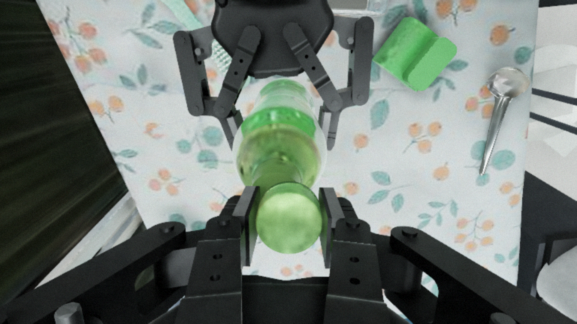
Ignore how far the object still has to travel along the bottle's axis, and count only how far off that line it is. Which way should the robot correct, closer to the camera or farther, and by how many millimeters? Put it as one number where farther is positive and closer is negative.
-5.5 mm
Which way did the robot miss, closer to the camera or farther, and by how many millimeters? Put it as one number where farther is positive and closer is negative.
+5.5 mm
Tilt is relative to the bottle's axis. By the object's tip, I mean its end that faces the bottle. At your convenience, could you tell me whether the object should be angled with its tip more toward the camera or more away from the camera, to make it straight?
Toward
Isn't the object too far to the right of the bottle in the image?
Yes
